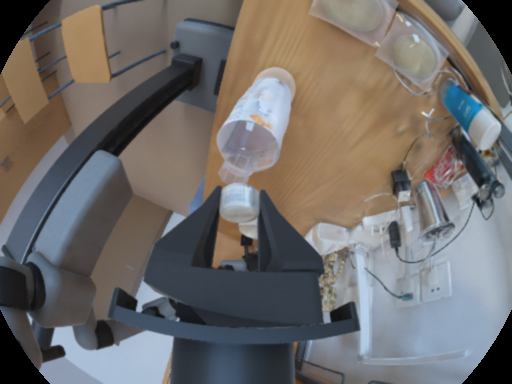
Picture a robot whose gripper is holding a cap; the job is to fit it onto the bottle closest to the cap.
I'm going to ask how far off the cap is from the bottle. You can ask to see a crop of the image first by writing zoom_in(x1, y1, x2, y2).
zoom_in(180, 140, 280, 240)
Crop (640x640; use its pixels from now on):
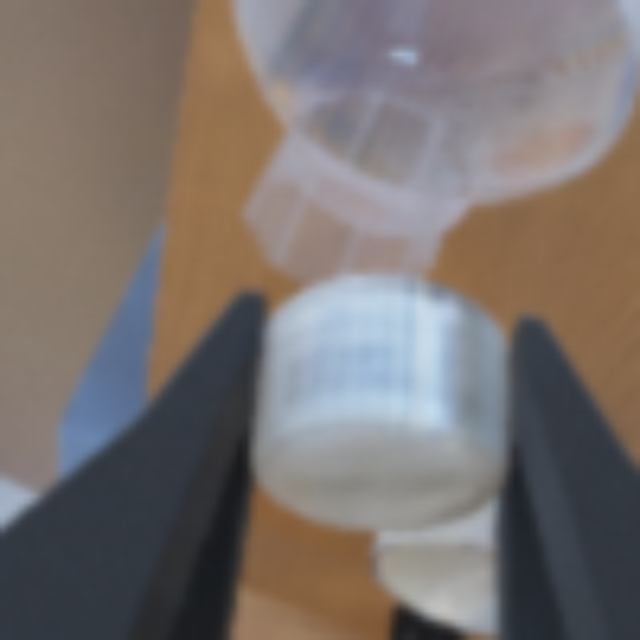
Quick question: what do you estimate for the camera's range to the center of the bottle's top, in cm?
15.1 cm
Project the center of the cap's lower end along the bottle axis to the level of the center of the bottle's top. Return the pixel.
(404, 285)
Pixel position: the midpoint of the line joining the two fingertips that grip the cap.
(387, 341)
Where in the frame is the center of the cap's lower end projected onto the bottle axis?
(312, 295)
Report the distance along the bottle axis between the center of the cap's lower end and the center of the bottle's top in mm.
8.5 mm
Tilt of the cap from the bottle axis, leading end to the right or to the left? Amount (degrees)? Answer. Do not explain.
15 degrees left
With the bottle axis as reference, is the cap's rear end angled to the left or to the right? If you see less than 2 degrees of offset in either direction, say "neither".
right
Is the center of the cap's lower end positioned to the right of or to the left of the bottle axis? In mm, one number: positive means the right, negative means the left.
9.9
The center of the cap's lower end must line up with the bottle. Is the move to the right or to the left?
left
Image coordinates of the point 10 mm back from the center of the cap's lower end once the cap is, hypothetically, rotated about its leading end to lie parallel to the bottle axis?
(360, 407)
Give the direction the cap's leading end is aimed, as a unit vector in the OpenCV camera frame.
[-0.01, -0.82, 0.57]
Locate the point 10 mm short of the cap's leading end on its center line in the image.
(382, 411)
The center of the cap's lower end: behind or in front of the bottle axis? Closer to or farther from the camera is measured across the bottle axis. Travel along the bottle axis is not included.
behind
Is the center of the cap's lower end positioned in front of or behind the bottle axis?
behind
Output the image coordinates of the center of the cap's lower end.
(384, 339)
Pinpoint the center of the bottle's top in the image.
(335, 241)
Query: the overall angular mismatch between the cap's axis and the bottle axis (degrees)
15
